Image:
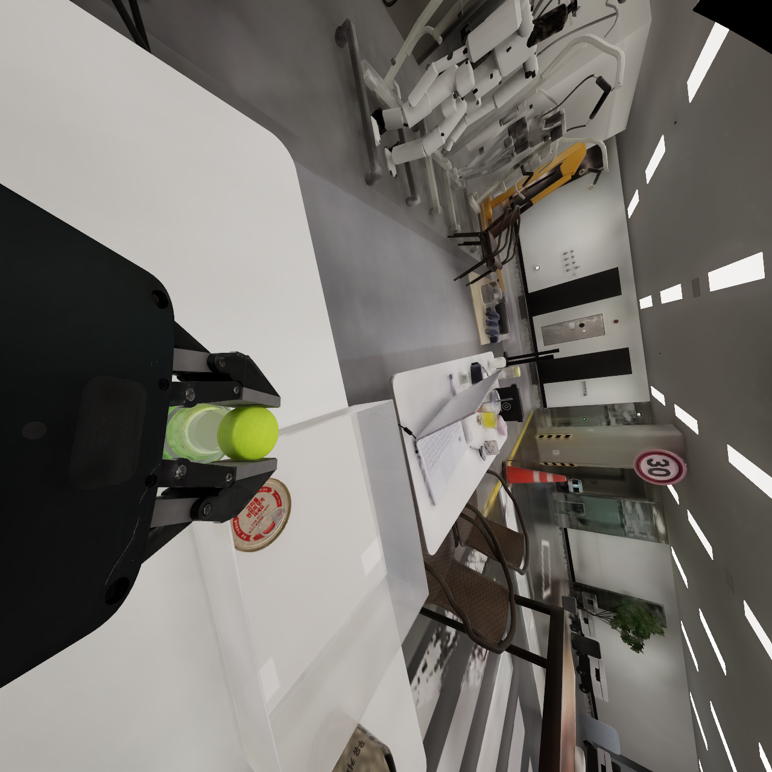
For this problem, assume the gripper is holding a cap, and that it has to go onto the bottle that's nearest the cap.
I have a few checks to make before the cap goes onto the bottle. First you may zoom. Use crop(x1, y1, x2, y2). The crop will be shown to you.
crop(170, 370, 290, 490)
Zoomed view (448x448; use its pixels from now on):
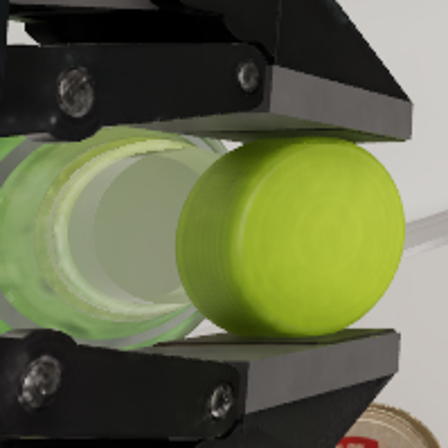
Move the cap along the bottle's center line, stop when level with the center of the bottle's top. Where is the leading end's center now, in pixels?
[203, 238]
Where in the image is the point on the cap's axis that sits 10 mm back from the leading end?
[318, 235]
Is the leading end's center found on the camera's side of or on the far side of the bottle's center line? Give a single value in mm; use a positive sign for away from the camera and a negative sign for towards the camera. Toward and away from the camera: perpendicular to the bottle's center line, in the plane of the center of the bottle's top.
3.1
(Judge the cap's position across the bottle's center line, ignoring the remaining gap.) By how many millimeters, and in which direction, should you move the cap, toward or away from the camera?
3.1 mm toward the camera
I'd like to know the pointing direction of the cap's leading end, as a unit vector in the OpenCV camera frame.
[-0.89, 0.09, 0.45]
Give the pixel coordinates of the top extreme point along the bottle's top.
[187, 146]
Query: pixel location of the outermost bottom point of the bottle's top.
[180, 305]
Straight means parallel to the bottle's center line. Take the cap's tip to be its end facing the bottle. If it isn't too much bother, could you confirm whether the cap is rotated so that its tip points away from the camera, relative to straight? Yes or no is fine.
No
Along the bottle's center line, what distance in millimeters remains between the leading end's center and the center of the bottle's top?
24.7 mm
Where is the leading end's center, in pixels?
[275, 236]
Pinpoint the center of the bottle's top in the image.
[184, 224]
